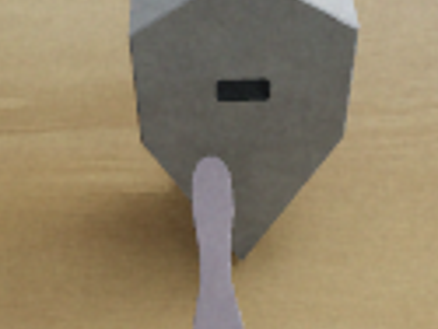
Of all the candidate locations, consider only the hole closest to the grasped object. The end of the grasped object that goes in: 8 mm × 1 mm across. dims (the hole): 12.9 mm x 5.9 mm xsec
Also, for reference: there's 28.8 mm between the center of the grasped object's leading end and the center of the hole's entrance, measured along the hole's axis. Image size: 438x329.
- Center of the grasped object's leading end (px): [210, 157]
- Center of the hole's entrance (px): [243, 90]
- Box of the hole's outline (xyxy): [215, 78, 271, 102]
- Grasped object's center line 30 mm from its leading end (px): [215, 265]
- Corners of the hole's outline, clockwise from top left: [215, 80], [271, 78], [270, 100], [215, 102]
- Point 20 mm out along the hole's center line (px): [247, 145]
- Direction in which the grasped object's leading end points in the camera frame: [-0.04, -0.80, 0.60]
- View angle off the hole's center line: 34°
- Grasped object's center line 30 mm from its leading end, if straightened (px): [213, 264]
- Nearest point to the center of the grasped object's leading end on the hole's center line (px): [249, 171]
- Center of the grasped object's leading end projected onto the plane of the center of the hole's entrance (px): [207, 75]
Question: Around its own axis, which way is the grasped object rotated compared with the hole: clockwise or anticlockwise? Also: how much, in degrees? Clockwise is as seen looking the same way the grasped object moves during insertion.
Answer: Can't tell exactly from this view: somewhere between 7° clockwise and 21° anticlockwise. A closer look or another angle would help.
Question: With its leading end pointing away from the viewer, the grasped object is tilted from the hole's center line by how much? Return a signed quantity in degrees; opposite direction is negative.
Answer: -1
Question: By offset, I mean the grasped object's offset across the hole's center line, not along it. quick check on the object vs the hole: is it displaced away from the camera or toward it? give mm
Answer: toward the camera, 4.4 mm
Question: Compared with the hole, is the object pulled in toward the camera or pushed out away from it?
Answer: Pulled in
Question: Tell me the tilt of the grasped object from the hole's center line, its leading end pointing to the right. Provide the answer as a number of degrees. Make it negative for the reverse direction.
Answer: -1
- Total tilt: 1°
